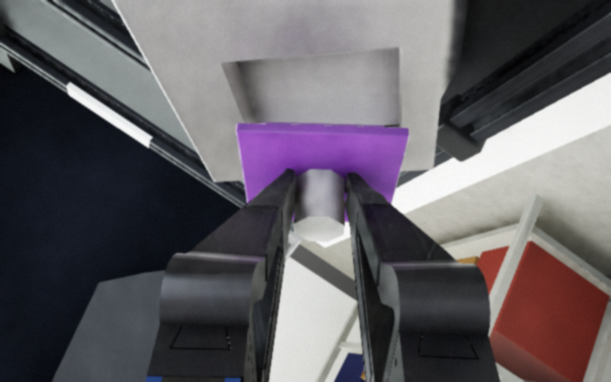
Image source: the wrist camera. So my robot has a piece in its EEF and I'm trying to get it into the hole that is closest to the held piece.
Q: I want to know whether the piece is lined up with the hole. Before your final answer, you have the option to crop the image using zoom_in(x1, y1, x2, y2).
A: zoom_in(130, 0, 490, 360)
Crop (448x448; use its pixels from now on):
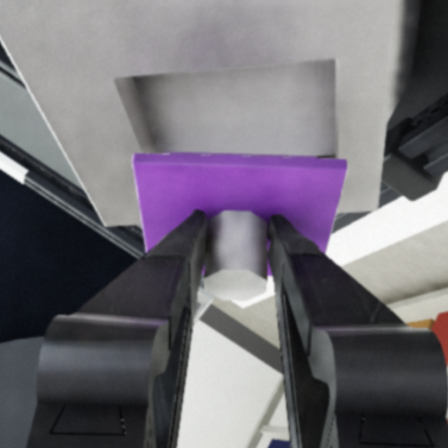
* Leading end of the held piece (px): (237, 198)
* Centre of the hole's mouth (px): (237, 140)
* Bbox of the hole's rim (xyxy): [112, 57, 339, 201]
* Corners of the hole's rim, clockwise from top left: (112, 78), (339, 57), (338, 190), (161, 201)
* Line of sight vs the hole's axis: 51°
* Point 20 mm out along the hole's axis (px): (236, 198)
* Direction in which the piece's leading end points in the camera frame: [0.03, -0.83, 0.55]
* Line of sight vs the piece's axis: 53°
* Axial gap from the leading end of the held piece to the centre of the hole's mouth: 16.2 mm
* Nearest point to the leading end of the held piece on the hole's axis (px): (236, 187)
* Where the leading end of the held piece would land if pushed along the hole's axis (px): (237, 152)
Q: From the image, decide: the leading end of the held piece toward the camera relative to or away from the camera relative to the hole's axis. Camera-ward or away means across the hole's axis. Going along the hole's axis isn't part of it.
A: Away
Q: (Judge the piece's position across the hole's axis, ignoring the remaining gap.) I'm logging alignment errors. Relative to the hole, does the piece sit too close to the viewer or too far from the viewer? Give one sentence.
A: It sits too far from the viewer.
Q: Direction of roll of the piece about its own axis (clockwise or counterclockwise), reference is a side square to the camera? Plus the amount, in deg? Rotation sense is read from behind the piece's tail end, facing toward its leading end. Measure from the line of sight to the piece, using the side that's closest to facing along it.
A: 1° clockwise
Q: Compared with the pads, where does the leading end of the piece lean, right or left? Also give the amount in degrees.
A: 0°
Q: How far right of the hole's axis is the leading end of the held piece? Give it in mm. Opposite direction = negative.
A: 0.2
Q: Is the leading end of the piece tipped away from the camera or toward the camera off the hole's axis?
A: Away
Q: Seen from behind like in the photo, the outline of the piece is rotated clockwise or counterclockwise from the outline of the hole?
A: clockwise
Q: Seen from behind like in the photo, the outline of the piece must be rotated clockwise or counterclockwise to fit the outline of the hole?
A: counterclockwise
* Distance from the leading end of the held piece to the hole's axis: 5.6 mm
